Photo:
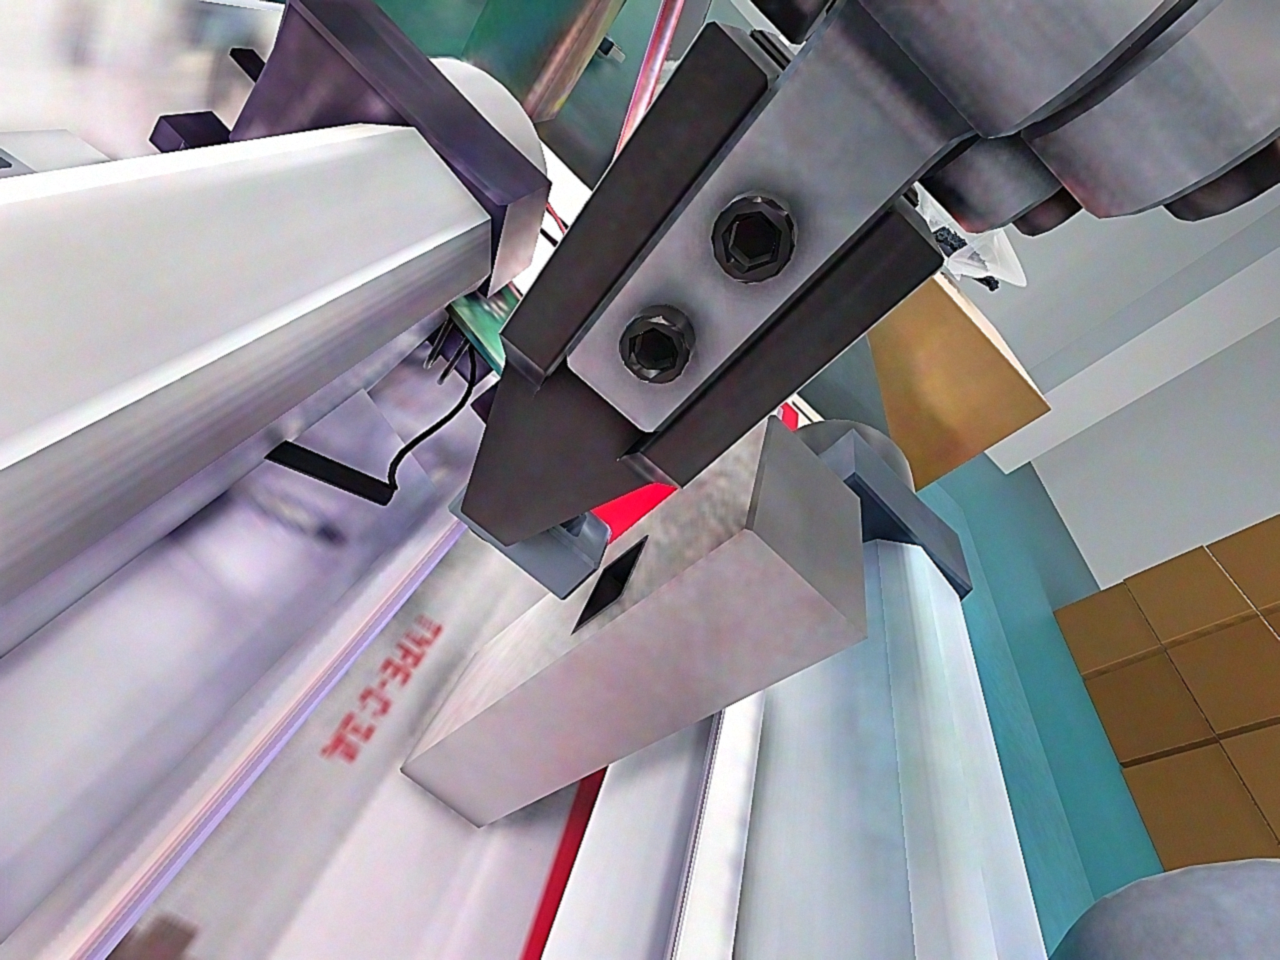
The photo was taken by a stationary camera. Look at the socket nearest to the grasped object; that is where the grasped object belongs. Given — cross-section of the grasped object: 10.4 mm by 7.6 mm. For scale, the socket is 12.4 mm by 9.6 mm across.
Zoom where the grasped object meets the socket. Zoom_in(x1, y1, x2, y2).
zoom_in(500, 540, 650, 690)
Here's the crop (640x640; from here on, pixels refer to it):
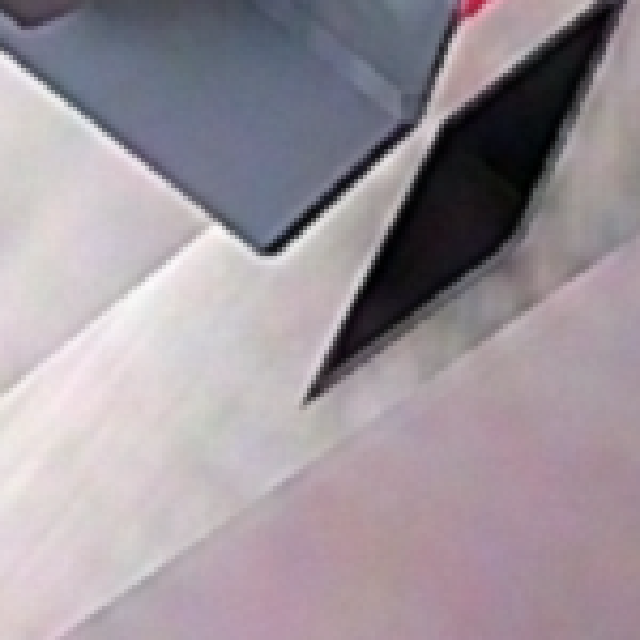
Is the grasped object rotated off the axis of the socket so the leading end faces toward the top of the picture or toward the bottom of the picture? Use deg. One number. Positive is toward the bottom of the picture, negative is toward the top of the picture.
-1
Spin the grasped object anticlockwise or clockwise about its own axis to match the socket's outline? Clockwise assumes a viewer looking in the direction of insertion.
Clockwise
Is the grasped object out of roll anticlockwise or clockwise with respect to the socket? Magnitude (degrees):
9° anticlockwise
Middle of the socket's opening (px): (476, 180)
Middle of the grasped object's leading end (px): (385, 103)
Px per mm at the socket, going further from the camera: 7.8
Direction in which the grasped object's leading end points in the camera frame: [0.74, 0.64, 0.19]
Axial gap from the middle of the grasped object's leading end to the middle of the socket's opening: 3.9 mm
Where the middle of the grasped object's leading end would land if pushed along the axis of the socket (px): (474, 179)
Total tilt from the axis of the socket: 1°
